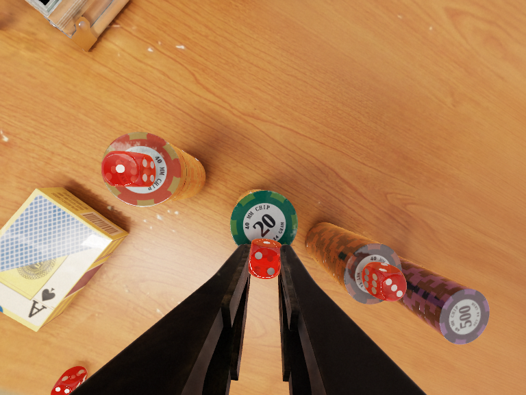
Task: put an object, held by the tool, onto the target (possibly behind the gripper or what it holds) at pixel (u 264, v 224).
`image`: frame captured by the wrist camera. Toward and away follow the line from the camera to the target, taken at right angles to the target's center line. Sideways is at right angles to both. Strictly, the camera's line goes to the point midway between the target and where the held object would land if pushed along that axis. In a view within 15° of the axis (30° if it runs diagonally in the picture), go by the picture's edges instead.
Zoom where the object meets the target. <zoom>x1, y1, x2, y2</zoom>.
<zoom>170, 160, 350, 340</zoom>
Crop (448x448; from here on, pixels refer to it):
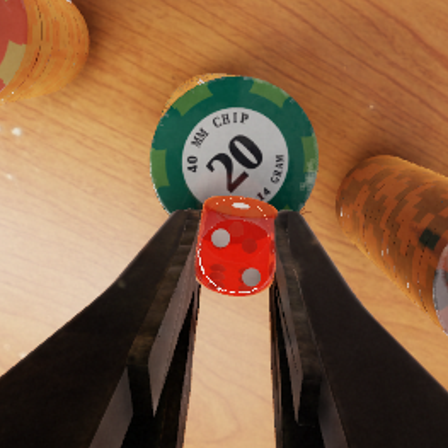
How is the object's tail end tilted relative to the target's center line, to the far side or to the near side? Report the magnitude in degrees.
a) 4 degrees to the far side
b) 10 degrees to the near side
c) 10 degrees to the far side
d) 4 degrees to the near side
d
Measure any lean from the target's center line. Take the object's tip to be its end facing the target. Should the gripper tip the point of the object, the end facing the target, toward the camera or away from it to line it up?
Toward the camera
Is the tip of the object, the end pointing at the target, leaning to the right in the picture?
Yes
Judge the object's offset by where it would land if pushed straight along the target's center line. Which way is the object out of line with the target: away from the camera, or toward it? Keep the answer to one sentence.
It is out of line away from the camera.
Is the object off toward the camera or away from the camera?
away from the camera
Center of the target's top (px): [235, 161]
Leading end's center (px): [236, 229]
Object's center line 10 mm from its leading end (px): [236, 246]
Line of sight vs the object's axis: 20 degrees
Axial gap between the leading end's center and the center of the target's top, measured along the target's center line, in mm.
Hard to tell when looking along the axis: probably 0 to 11 mm. A side view would settle it.
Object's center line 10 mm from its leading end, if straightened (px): [242, 246]
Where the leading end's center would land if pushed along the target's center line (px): [235, 225]
